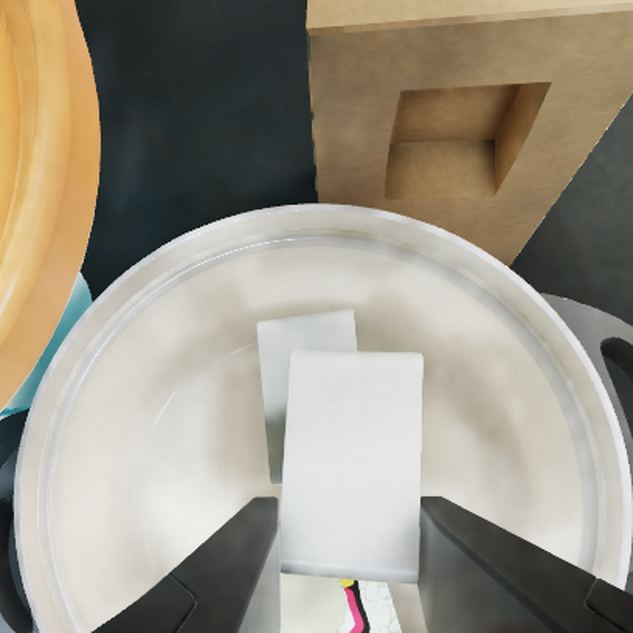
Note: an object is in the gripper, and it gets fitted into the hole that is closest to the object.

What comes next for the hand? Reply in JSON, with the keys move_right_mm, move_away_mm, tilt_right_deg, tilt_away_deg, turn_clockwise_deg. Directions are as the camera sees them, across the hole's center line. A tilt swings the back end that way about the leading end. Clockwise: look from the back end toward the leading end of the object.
{"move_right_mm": 17.1, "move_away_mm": -3.8, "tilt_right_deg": 0, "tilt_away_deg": 6, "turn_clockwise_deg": -2}

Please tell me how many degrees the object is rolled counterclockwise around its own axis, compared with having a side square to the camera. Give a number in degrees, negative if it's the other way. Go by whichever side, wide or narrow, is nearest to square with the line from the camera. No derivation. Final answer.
-2

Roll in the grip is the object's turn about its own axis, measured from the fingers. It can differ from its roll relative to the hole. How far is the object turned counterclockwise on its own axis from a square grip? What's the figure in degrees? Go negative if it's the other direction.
3

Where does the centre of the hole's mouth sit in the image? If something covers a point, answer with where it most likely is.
(453, 150)

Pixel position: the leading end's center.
(349, 379)

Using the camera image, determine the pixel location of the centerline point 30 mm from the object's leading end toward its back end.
(342, 540)

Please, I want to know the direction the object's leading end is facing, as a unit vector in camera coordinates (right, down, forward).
[0.08, -0.98, 0.19]

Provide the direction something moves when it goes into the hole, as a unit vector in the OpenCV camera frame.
[0.06, -0.99, 0.10]

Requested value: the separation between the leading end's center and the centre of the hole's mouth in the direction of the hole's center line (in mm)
41.7 mm

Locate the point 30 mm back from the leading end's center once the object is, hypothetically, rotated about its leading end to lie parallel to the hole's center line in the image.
(343, 540)

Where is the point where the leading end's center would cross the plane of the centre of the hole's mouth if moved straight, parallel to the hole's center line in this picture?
(358, 168)

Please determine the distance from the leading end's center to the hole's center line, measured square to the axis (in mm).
17.5 mm
